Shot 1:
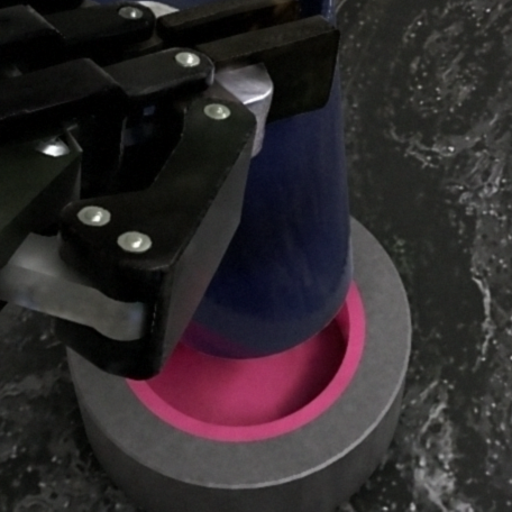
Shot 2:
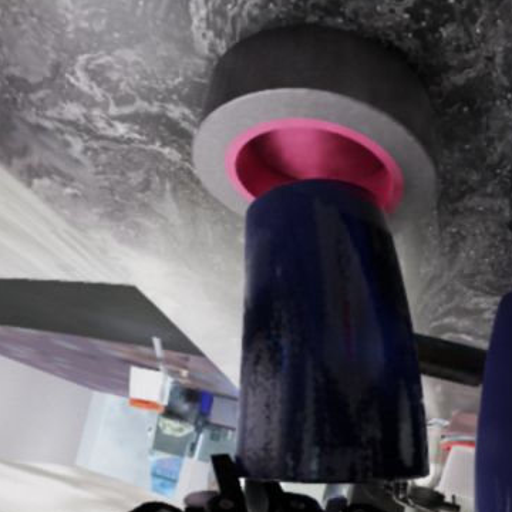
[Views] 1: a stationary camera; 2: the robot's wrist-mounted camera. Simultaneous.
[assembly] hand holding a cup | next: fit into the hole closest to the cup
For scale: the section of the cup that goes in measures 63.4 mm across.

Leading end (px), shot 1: x=254, y=280
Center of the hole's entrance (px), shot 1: x=239, y=324
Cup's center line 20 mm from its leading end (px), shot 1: x=242, y=237
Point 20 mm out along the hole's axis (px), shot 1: x=238, y=292
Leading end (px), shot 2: x=314, y=213
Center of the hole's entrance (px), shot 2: x=313, y=180
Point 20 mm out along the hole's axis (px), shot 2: x=308, y=220
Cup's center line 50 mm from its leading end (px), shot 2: x=327, y=326
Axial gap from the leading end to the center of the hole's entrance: 9.9 mm
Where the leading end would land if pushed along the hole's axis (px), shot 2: x=316, y=195
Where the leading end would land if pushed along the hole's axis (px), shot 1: x=254, y=296
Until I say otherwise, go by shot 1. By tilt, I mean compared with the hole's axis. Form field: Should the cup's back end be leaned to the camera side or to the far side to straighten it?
The back end should be leaned 11° to the camera side.
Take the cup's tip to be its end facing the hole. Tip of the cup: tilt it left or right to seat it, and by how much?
Left by 9°
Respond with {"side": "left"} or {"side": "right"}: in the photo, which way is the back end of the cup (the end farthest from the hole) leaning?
{"side": "left"}
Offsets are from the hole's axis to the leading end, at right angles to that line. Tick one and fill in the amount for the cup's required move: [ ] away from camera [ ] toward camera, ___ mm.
Toward camera, 9.3 mm
